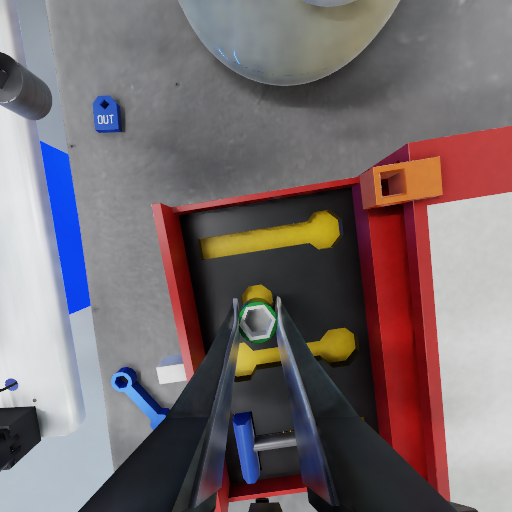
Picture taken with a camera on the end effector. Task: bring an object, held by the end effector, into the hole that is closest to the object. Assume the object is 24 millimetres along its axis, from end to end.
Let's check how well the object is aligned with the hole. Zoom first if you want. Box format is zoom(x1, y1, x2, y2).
zoom(200, 240, 310, 350)
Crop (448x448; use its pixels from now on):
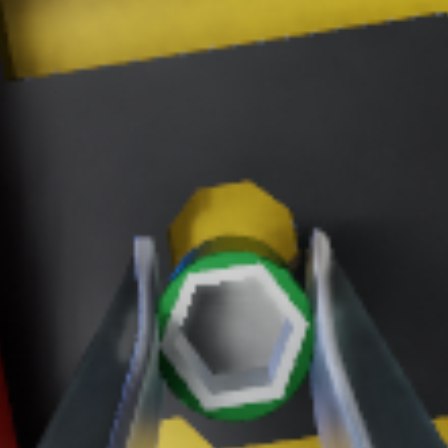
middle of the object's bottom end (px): (233, 301)
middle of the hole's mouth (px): (232, 247)
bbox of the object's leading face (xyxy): [167, 234, 298, 370]
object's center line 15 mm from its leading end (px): (233, 320)
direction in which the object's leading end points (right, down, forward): [0.00, 0.14, 0.99]
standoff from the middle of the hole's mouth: 16.2 mm
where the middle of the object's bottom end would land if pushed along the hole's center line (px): (232, 266)
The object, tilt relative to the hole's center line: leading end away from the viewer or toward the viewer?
away
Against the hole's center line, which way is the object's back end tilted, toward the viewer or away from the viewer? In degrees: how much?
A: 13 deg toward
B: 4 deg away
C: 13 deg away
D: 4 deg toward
A
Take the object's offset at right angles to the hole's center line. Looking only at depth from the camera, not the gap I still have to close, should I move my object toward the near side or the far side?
Toward the near side.
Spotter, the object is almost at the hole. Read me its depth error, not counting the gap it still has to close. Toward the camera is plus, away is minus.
-3.7 mm
